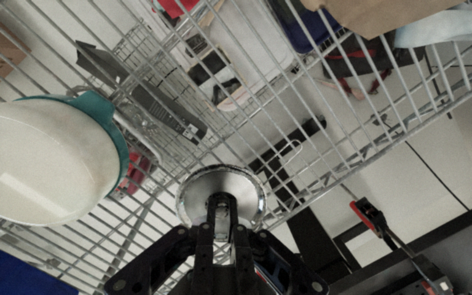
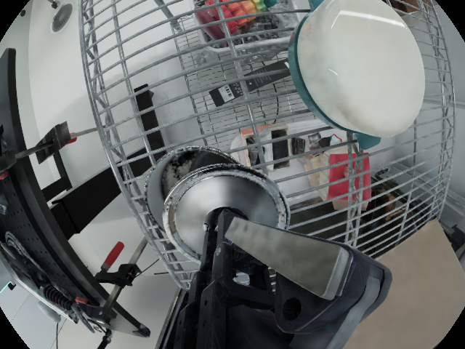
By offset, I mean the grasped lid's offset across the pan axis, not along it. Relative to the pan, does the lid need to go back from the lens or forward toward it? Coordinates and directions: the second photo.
Forward toward the lens, 3.4 mm.
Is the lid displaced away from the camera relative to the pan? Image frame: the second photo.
Yes
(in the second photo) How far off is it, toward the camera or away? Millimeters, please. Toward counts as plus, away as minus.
-3.4 mm
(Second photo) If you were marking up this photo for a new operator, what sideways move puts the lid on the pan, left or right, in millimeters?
Left, 24.3 mm
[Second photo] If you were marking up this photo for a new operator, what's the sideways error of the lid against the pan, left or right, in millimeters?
Right, 24.3 mm
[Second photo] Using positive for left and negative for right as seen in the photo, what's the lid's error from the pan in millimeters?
-24.3 mm
